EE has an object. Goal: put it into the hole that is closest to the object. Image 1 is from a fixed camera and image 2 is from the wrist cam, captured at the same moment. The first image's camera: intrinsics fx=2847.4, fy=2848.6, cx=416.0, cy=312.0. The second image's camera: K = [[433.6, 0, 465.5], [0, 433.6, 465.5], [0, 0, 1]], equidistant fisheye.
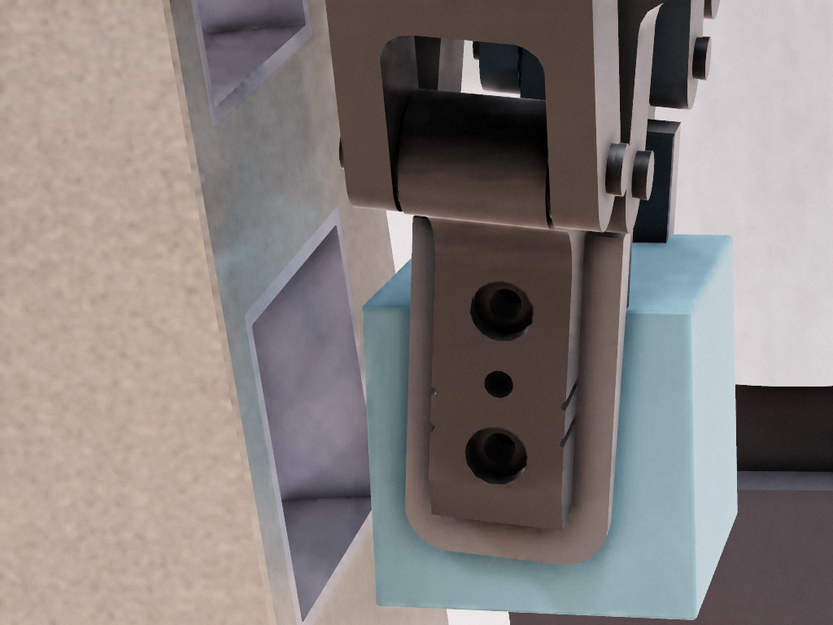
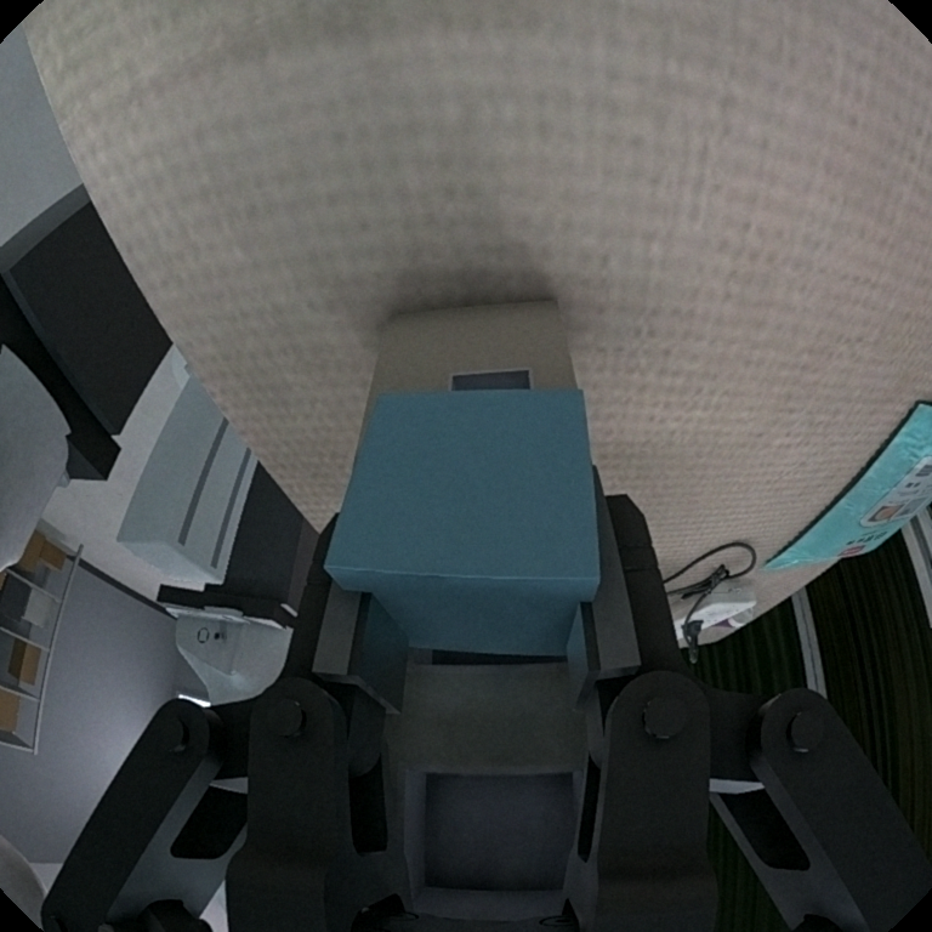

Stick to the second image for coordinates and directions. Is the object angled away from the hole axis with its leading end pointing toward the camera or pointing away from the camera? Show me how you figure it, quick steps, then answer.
If it were straight, the object would be seen about 21° from end-on
It's seen about 26° from end-on
Its rear end leans 26 - 21 = 5° away from the camera, so its leading end points toward the camera
So: toward

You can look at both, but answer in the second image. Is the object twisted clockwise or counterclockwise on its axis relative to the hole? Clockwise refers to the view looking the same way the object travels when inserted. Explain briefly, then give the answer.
Across its leading end, its midline runs from (407, 570) to (574, 576)
Matched to the hole, that would run from (406, 576) to (573, 570)
So it's rolled about 4° clockwise
So: clockwise

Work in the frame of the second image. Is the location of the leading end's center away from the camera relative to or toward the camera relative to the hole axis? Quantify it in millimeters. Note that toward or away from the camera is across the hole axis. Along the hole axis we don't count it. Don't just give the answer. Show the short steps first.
The second image: leading end at (489, 574), hole at (493, 590)
The first image: leading end at (406, 411), hole at (320, 416)
Let g be the gap along the axis, d the offset away from the second image's camera, and s the offset to the right in the second image
s ≈ -0.2 mm
In the second image it looks 3.4 mm out along the axis: 0.33 g + 0.95 d = 3.4
In the first image it looks 9.8 mm out along the axis: 0.96 g + 0.16 d - 0.25 s = 9.8
Solving: g = 10.1 mm, d = 0.1 mm
So: away, 0.1 mm

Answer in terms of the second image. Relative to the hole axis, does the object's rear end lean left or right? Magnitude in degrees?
right, 1°

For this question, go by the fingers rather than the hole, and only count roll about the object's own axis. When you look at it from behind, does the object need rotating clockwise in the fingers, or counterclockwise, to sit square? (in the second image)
counterclockwise

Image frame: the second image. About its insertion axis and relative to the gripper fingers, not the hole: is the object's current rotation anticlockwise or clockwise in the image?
clockwise
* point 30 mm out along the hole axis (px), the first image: (576, 402)
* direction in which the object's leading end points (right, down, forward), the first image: [-0.97, -0.02, 0.23]
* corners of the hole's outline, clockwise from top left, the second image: (421, 526), (566, 519), (578, 661), (411, 664)
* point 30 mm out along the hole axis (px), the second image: (480, 534)
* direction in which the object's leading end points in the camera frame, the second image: [0.13, 0.64, 0.76]
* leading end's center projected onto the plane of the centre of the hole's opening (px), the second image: (492, 590)
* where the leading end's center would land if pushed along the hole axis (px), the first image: (320, 416)
